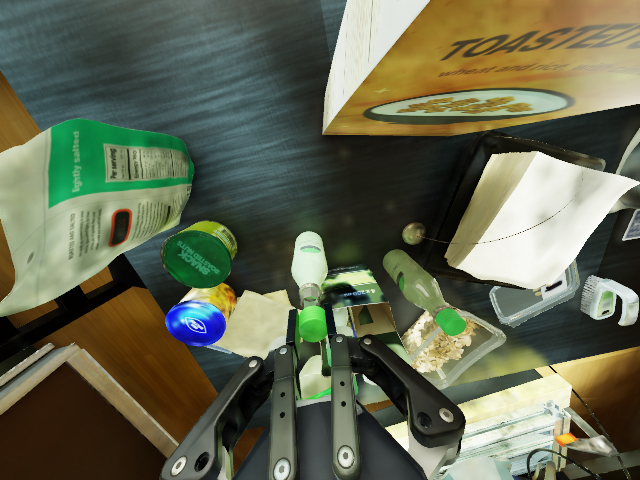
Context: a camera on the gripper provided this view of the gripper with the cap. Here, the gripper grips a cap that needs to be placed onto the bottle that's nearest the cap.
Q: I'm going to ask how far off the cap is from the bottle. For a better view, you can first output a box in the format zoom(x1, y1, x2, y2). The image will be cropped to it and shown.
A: zoom(280, 260, 380, 360)
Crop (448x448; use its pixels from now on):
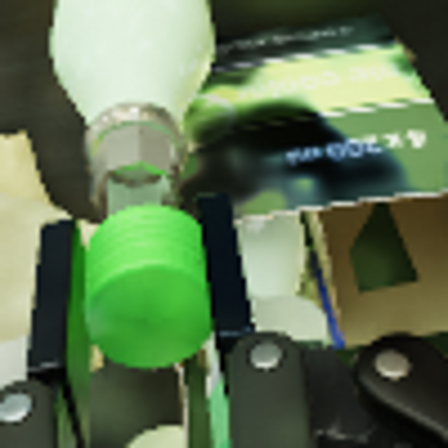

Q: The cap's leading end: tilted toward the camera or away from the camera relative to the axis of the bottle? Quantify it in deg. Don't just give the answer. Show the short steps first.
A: If it were straight, the cap would be seen about 43° from end-on
It's seen about 41° from end-on
Its back end leans 43 - 41 = 2° toward the camera, so its leading end points away from the camera
Answer: 2° away

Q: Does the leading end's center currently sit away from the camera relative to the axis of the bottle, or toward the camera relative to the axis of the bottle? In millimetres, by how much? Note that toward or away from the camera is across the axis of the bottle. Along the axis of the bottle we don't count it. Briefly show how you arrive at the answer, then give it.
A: Leading end at (148, 251), bottle at (136, 199)
Gap along the axis ≈ 18.9 mm
Pushed straight on, it lands at (146, 191)
Its miss has a component of 8.0 px toward the camera
Scale that way ≈ 3.6 px/mm
Offset = 8.0 / 3.6 = 2.2 mm
Answer: 2.2 mm toward

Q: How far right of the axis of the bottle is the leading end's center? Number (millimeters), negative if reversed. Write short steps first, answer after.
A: Leading end at (148, 251), bottle at (136, 199)
Gap along the axis ≈ 18.9 mm
Pushed straight on, it lands at (146, 191)
Its miss has a component of 9.5 px right
Scale that way ≈ 4.44 px/mm
Offset = 9.5 / 4.44 = 2.1 mm
Answer: 2.1
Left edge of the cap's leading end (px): (86, 254)
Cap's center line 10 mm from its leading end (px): (149, 287)
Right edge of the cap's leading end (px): (210, 248)
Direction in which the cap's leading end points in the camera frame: [-0.06, -0.34, 0.94]
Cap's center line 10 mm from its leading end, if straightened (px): (149, 288)
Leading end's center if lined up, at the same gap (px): (138, 260)
